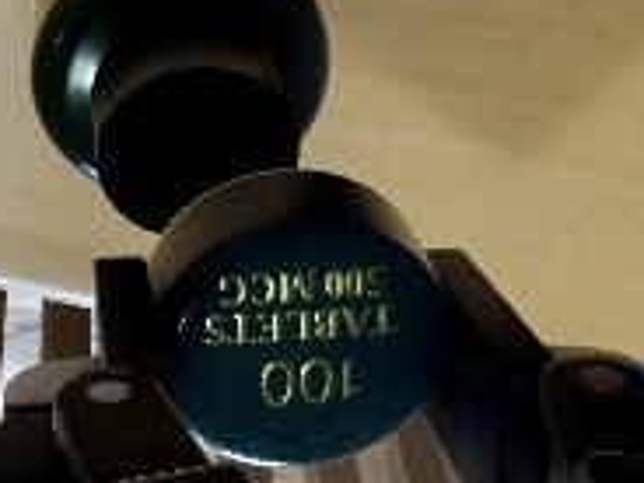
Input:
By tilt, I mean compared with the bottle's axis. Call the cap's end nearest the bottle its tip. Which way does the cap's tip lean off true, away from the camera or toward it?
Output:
Away
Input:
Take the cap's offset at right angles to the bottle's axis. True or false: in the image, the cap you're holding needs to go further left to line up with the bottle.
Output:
True
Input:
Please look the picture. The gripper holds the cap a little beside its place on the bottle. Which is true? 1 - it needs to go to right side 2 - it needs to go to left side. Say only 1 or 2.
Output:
2
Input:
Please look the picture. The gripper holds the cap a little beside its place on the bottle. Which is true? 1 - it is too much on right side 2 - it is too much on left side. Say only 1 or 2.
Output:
1
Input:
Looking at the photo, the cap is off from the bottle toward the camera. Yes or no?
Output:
No
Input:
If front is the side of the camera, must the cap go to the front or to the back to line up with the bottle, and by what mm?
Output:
To the front, 11.1 mm.
